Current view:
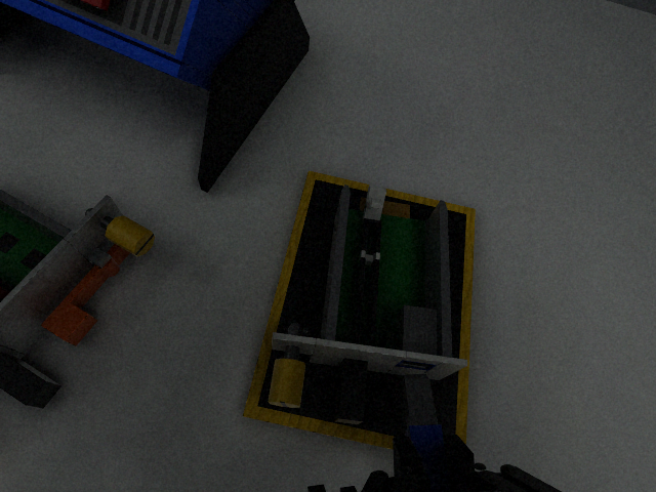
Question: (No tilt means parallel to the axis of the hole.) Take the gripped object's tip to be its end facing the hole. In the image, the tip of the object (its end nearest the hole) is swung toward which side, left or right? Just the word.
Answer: left

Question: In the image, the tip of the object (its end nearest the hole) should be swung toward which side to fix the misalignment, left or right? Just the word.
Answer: right

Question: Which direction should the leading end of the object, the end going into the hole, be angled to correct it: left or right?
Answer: right

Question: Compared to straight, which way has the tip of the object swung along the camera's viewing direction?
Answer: Away from the camera

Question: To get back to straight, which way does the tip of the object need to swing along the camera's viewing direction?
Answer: Toward the camera

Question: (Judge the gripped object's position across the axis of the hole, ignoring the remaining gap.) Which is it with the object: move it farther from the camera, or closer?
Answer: Move it farther from the camera, 3.3 mm.

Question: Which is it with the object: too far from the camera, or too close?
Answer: Too close to the camera, 3.3 mm.

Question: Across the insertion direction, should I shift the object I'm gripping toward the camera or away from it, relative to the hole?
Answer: I should shift it away from the camera.
